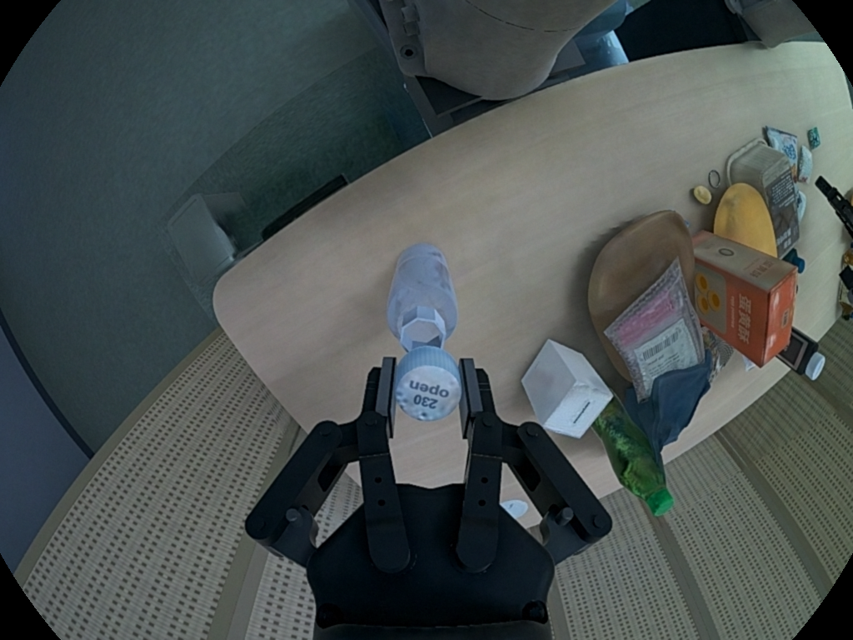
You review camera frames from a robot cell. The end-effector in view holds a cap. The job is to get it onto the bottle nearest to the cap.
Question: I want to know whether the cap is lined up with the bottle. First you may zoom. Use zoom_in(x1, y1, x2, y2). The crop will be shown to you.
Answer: zoom_in(360, 280, 500, 420)
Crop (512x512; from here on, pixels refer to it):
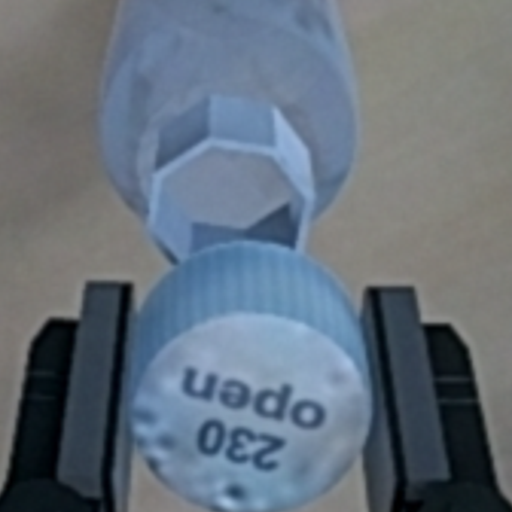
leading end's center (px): [247, 344]
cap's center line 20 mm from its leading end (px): [250, 411]
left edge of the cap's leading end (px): [132, 346]
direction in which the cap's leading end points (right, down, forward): [-0.02, -0.30, 0.95]
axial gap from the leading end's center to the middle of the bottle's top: 26.8 mm
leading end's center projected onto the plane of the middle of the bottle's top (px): [244, 255]
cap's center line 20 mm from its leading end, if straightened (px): [249, 426]
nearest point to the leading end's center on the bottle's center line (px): [230, 301]
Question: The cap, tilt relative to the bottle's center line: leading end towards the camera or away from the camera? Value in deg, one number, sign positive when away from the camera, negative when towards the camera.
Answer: 7
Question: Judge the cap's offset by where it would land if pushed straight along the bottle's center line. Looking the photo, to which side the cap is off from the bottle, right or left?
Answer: Right
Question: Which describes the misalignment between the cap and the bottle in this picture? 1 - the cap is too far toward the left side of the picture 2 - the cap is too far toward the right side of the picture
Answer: 2
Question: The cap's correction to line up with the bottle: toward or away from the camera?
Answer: Toward
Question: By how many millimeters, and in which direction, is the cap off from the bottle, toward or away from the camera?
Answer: 7.7 mm away from the camera
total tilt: 7°
